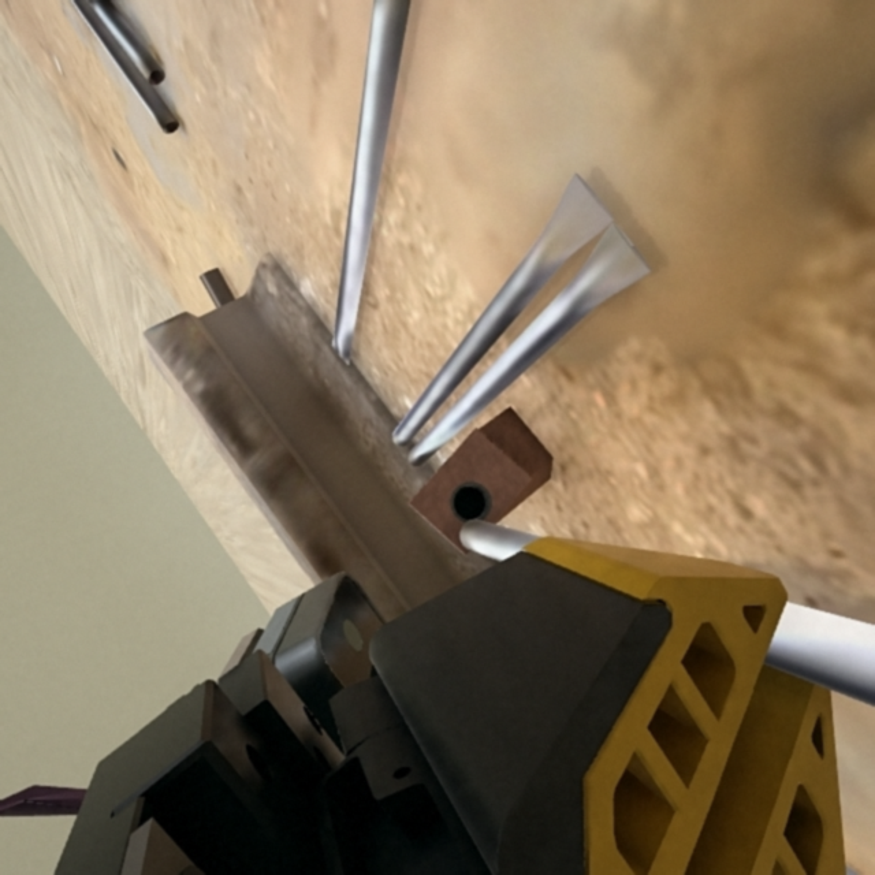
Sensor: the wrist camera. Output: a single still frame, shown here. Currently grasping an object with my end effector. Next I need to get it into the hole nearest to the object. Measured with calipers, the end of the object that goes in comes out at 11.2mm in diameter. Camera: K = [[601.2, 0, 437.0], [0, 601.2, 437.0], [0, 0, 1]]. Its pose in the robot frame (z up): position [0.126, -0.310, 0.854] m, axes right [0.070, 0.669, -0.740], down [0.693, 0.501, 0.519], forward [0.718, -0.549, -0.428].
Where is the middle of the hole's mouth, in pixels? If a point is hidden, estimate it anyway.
[471, 502]
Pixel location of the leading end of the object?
[474, 534]
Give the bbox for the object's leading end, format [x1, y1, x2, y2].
[459, 519, 488, 550]
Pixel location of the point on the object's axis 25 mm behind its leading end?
[506, 545]
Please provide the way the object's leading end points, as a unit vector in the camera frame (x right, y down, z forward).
[-0.36, 0.01, 0.93]
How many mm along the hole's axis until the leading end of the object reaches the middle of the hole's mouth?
Hard to tell when looking along the axis: roughly 0 to 18 mm. A look from the side would settle it.
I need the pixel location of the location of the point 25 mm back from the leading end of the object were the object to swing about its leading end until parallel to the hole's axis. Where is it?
[481, 536]
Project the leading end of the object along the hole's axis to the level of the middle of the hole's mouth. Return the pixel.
[470, 533]
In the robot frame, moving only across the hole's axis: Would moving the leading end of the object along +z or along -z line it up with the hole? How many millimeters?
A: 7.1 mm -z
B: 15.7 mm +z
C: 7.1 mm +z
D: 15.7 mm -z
A
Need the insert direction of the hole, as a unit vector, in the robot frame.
[0.80, -0.50, -0.33]
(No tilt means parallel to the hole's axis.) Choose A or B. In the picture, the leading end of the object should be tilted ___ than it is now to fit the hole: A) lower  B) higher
A
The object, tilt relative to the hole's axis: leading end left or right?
Left
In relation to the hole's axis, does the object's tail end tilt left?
No
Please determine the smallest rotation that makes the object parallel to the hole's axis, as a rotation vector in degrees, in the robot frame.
[11, 7, 16]
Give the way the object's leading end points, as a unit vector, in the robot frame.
[0.65, -0.75, -0.12]
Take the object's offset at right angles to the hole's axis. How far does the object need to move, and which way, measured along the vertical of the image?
11.9 mm toward the top
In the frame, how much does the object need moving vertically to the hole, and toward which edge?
11.9 mm, toward the top edge
